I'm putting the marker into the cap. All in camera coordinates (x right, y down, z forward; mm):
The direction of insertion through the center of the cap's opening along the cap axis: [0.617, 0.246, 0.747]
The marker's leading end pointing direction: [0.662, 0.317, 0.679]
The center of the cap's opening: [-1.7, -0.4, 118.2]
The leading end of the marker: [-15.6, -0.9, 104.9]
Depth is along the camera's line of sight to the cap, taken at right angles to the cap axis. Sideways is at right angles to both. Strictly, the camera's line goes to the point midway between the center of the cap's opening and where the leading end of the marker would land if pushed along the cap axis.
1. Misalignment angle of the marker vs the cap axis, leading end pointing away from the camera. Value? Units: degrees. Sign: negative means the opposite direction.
-5
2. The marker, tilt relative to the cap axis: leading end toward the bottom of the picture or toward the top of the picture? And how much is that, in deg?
down, 3 degrees
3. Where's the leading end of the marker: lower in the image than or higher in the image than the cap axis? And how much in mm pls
lower, 4.6 mm
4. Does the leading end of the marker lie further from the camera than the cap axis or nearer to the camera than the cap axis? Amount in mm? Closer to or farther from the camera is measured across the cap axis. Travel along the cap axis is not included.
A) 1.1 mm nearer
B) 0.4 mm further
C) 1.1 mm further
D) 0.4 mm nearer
C
